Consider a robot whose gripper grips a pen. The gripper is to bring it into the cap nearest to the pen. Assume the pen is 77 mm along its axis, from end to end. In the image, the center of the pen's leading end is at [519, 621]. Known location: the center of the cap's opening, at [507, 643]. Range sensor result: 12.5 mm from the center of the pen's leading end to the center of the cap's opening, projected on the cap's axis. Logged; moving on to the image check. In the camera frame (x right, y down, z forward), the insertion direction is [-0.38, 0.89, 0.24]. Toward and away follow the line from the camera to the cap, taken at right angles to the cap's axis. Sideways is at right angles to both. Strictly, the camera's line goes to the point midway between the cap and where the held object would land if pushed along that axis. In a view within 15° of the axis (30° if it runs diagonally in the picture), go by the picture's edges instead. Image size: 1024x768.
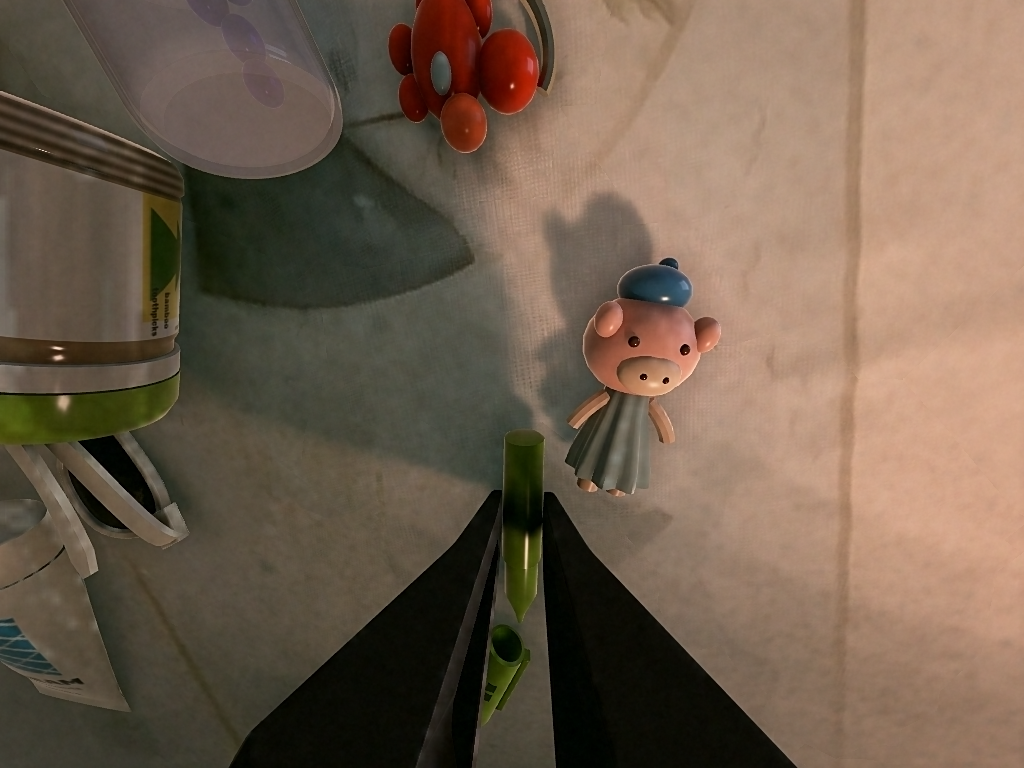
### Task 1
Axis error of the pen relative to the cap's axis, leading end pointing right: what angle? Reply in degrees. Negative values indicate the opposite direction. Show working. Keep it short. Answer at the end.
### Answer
Leading end at [519, 621]
50 mm back along its center line: [522, 507]
If it were straight, that would be at [575, 517]
The difference has a component of 50.6 px left
At about 3.03 px/mm, that's 50.6 / 3.03 = 16.7 mm
Its rear end leans asin(16.7 / 50) = 20° that way, so its leading end points right
Final answer: 20
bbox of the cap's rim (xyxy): [492, 627, 521, 662]
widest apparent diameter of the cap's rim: 37 px
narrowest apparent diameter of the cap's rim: 27 px
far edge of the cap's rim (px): [513, 631]
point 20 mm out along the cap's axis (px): [527, 606]
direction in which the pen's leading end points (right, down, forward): [-0.01, 0.97, 0.24]
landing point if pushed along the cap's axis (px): [507, 644]
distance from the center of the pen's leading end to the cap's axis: 0.2 mm
